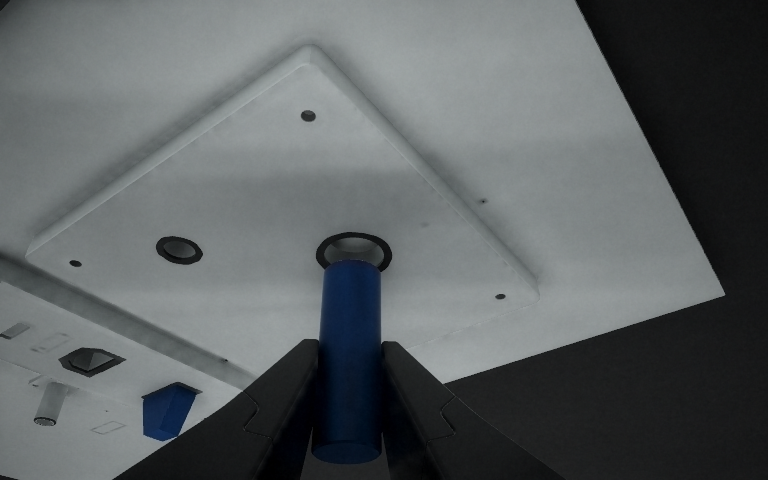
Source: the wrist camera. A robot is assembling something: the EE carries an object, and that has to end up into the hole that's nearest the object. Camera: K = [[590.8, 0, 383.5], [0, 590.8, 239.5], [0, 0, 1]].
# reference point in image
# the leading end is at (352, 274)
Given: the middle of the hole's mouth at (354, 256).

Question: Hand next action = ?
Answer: It's lined up and straight, so push it straight in.
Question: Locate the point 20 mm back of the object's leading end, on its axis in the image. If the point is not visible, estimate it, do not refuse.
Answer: (350, 338)
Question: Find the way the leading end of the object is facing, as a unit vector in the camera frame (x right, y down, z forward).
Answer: [-0.01, -0.79, 0.61]
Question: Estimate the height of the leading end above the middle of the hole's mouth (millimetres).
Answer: 6.4
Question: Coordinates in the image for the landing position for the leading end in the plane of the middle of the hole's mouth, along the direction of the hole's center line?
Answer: (352, 256)
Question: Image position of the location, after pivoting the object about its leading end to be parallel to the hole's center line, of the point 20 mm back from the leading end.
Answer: (350, 337)
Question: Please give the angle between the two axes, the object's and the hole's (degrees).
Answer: 1.1
